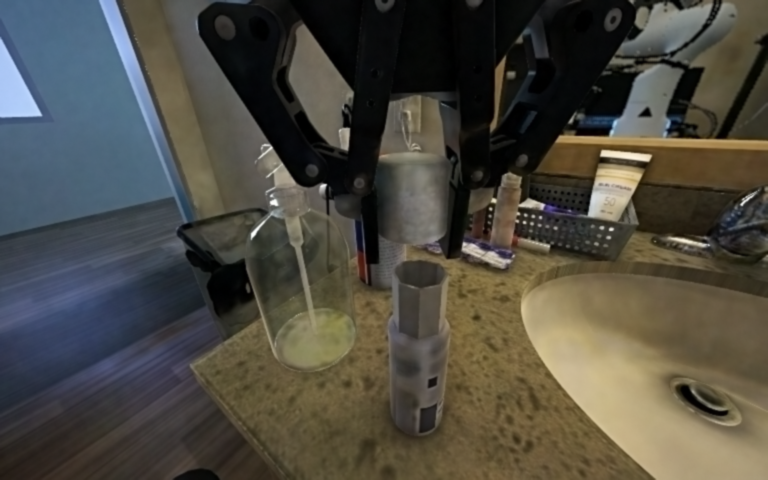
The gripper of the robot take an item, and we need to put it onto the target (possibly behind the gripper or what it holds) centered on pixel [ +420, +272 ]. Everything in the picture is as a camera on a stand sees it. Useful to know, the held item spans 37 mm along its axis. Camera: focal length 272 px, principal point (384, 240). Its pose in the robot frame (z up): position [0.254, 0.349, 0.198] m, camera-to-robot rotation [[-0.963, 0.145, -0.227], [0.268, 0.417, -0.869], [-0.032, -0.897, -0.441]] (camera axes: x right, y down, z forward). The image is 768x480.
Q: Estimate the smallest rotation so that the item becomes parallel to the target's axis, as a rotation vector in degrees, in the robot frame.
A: [1, 0, 0]
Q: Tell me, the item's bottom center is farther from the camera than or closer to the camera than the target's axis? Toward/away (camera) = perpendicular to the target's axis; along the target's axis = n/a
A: farther
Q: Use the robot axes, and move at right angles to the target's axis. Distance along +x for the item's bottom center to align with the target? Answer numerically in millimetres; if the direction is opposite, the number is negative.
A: -3.0
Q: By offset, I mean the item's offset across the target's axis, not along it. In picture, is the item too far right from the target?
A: No
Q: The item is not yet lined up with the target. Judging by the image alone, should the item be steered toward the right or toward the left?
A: Toward the right
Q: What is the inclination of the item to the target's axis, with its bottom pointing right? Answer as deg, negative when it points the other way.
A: -1
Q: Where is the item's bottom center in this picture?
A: (411, 230)
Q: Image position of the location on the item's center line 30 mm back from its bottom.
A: (412, 172)
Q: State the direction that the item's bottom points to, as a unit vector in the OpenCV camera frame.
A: [0.02, 0.89, 0.45]
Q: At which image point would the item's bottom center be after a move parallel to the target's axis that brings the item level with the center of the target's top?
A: (410, 267)
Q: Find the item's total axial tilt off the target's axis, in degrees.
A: 1°
